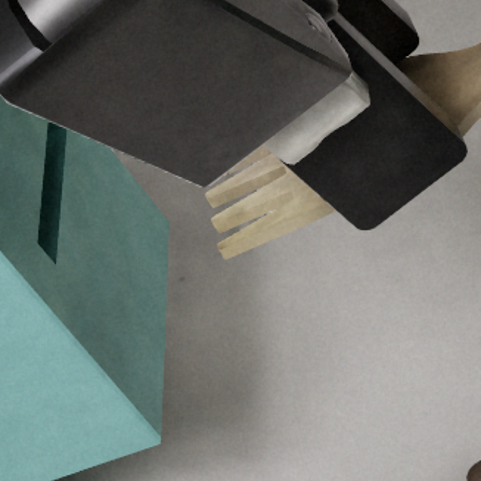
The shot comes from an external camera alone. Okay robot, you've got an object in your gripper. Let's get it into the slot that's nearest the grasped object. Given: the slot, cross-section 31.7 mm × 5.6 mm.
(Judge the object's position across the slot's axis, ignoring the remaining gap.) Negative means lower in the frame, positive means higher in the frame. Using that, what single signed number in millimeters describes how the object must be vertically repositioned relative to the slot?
+14 mm
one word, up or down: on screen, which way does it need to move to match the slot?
up
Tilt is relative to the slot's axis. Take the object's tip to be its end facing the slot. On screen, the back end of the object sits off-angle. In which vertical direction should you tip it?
Down
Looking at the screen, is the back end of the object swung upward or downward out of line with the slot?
upward
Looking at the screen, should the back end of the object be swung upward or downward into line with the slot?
downward
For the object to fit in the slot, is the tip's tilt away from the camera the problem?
No
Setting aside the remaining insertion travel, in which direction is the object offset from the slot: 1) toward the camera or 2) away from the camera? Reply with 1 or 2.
2
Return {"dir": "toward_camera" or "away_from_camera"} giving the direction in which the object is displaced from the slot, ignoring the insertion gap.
{"dir": "away_from_camera"}
